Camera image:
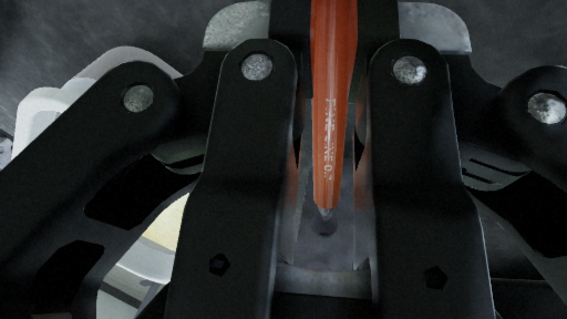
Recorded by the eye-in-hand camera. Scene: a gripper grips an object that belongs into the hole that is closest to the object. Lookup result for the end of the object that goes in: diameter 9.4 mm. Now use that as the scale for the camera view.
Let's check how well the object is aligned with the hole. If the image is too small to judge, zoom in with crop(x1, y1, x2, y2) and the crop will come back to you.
crop(270, 150, 390, 270)
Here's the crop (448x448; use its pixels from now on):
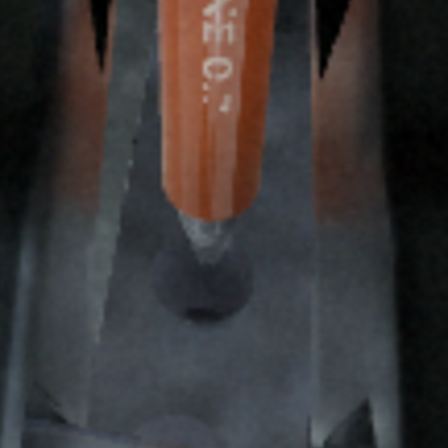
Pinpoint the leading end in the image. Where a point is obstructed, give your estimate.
[208, 266]
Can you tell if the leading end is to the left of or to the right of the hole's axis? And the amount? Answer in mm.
1 mm right
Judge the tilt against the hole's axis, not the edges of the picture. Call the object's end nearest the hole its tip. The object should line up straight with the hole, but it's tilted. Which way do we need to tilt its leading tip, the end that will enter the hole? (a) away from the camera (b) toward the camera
b
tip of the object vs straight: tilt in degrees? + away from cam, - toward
+3°
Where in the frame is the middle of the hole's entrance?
[202, 276]
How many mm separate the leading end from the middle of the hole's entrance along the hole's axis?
1 mm
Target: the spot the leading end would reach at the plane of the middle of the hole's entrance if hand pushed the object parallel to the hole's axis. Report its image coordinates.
[208, 270]
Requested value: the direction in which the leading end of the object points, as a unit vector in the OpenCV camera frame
[0.08, 0.61, 0.79]
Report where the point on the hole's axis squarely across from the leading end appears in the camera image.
[202, 272]
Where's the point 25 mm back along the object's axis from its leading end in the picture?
[211, 169]
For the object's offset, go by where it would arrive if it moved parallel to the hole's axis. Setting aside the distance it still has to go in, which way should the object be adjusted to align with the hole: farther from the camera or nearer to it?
Nearer
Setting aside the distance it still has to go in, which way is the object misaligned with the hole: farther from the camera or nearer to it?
Farther
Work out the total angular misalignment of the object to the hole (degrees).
3
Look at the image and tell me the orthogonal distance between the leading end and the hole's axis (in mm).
1
